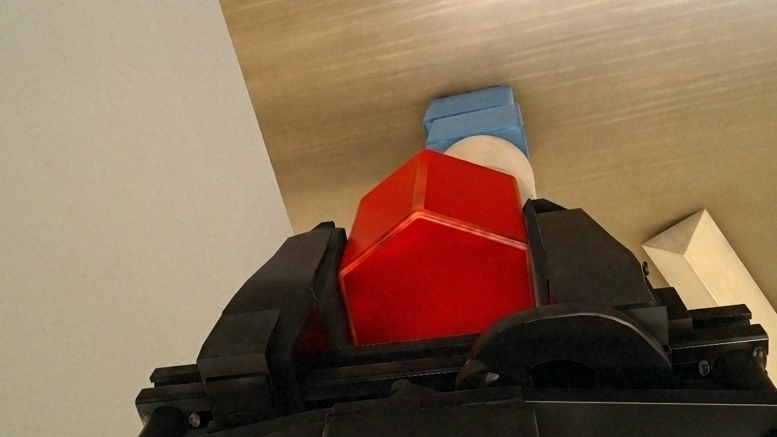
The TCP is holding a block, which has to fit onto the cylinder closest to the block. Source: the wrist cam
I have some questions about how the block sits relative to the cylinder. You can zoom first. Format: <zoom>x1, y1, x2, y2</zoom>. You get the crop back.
<zoom>310, 40, 630, 360</zoom>
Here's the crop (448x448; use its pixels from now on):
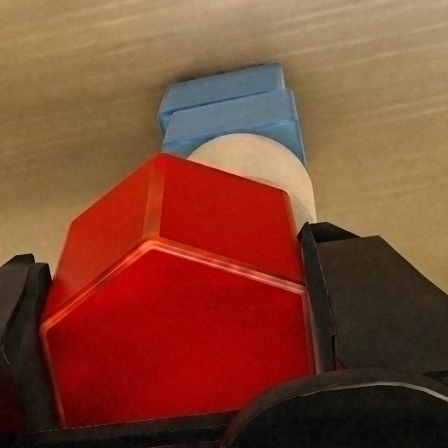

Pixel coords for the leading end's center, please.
(185, 264)

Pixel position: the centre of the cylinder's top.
(239, 252)

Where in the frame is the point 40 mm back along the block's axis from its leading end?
(179, 378)

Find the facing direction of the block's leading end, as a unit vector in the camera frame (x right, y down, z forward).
[0.09, -0.38, 0.92]

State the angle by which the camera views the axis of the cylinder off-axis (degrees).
22 deg

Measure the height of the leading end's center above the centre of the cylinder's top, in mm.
12 mm

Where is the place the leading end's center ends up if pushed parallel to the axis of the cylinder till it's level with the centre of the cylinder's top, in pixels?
(190, 239)

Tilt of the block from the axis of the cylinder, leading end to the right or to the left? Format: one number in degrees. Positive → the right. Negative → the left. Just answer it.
-3

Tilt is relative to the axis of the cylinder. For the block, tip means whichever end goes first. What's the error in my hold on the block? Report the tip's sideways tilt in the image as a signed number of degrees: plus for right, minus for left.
-3°

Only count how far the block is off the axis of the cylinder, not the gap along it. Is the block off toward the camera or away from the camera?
toward the camera

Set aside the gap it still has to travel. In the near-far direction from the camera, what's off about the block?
It's too near the camera.
